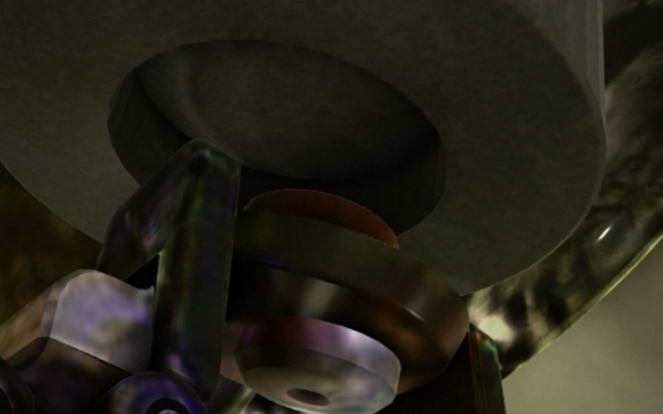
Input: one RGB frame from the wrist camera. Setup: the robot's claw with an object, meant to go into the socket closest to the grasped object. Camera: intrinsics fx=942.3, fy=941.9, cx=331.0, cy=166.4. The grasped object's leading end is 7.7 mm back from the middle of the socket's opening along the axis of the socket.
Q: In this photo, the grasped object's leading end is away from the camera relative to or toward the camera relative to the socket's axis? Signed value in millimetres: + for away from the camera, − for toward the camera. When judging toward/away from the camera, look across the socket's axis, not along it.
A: +4.1
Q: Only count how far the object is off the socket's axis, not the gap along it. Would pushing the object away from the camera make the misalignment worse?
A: Yes
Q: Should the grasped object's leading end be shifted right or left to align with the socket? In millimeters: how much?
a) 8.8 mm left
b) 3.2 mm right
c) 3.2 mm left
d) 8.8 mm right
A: a
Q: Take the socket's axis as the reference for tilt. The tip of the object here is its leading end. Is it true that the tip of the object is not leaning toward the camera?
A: No
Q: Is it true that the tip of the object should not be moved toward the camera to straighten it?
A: Yes
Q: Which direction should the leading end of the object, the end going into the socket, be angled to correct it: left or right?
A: left
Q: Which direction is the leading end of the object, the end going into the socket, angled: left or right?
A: right
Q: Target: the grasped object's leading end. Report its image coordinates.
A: (321, 227)
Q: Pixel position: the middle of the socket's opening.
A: (276, 159)
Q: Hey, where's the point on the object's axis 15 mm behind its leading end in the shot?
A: (298, 317)
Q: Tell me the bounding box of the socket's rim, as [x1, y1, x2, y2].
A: [108, 39, 447, 250]
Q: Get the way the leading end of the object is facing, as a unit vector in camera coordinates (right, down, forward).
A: [0.22, -0.83, 0.50]
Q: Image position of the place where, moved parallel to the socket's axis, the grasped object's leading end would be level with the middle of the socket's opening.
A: (329, 185)
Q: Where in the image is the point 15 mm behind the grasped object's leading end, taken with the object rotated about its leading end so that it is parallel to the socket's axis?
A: (305, 315)
